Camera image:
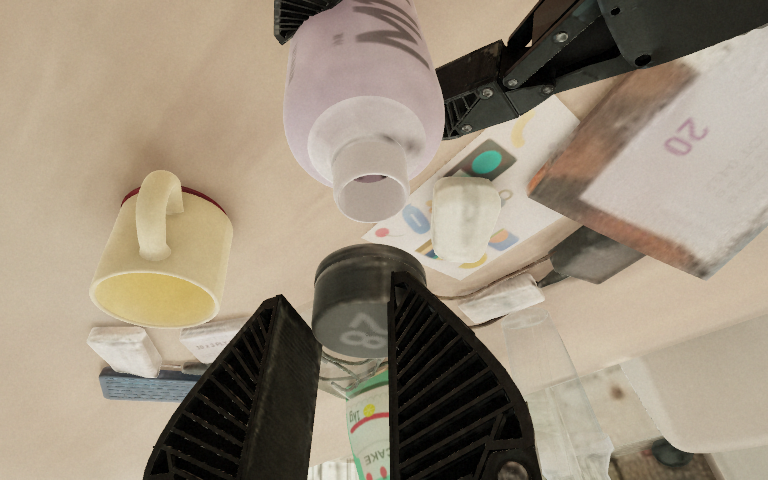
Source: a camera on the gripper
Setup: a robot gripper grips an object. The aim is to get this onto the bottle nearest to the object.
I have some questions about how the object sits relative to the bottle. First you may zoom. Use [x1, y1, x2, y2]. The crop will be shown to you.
[170, 110, 470, 410]
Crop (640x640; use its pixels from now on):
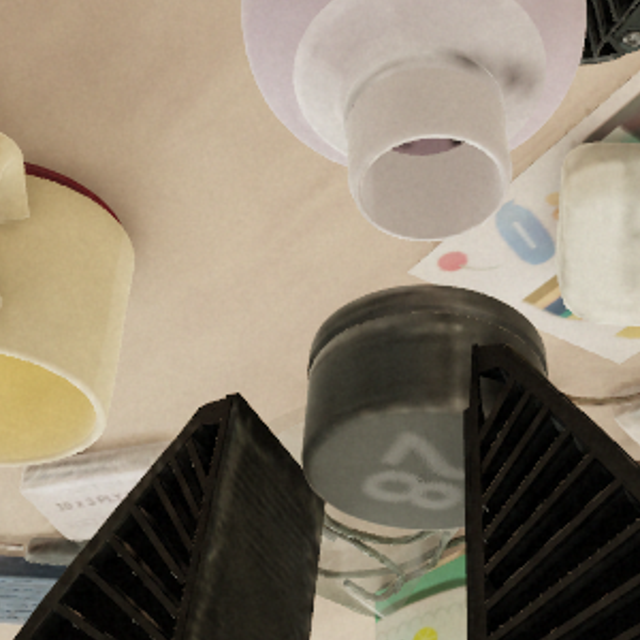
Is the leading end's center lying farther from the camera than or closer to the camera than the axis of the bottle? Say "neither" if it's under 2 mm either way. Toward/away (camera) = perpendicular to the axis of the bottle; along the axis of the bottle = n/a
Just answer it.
neither
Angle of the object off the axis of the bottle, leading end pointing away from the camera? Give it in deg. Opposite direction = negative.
4
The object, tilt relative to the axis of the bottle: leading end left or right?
right
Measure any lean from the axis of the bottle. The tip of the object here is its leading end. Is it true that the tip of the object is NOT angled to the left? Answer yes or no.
yes
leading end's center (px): (428, 360)
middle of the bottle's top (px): (432, 190)
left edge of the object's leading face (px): (311, 363)
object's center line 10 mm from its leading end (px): (427, 425)
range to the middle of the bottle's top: 13.4 cm
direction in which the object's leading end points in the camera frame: [-0.01, -0.74, 0.67]
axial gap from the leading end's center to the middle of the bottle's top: 31 mm
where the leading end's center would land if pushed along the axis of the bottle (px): (415, 190)
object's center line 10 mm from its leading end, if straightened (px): (433, 427)
